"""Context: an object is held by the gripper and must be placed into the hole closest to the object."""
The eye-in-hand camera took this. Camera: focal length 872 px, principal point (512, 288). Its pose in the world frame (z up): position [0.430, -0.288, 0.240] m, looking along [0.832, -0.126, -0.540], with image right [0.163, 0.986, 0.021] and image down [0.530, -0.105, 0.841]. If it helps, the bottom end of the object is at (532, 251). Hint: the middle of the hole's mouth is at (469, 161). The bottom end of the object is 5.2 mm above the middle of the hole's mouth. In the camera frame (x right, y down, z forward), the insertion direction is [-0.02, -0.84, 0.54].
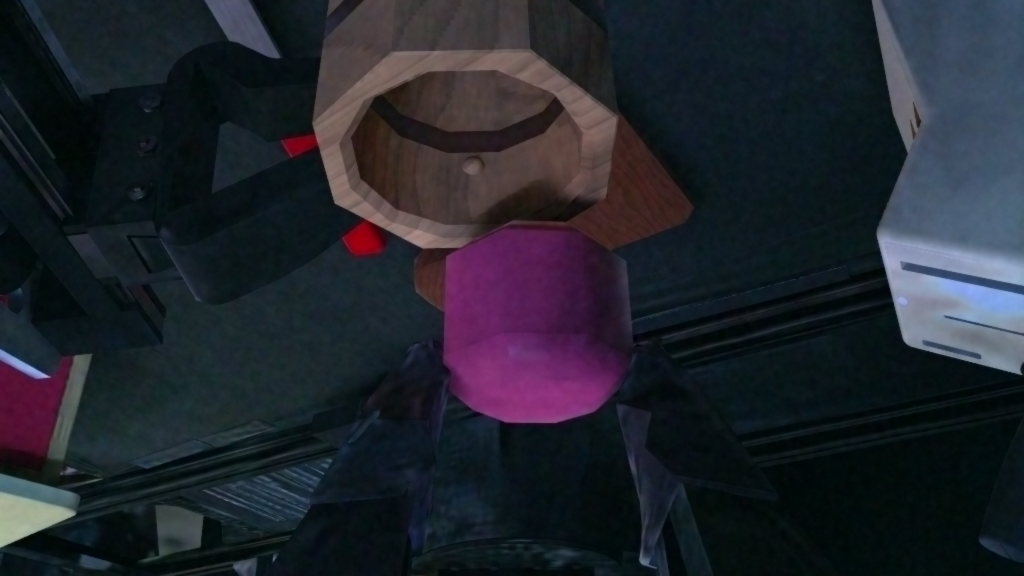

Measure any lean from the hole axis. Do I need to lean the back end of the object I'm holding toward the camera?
Yes.

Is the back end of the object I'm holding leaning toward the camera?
No.

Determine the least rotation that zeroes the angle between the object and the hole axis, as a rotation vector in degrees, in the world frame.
[-1, -4, 0]

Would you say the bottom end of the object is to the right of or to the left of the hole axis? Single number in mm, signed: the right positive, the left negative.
9

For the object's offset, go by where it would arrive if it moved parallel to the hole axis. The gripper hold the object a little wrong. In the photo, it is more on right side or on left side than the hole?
Right side

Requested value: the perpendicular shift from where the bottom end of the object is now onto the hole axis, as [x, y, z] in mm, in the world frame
[-17.0, -6.7, 0.0]

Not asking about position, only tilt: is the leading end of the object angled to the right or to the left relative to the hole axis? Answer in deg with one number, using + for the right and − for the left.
1

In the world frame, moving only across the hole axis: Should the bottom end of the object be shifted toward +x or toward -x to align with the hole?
-x

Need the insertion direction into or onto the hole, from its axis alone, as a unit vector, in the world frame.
[0.00, 0.00, -1.00]

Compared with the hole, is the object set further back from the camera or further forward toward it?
Further back

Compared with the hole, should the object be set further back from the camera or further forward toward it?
Further forward

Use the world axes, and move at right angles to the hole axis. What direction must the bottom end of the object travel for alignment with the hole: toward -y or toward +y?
-y

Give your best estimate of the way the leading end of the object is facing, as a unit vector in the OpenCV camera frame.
[-0.01, -0.88, 0.47]

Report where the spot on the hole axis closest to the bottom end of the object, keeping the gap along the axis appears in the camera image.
(469, 189)

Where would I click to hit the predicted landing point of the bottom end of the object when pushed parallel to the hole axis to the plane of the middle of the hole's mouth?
(531, 225)
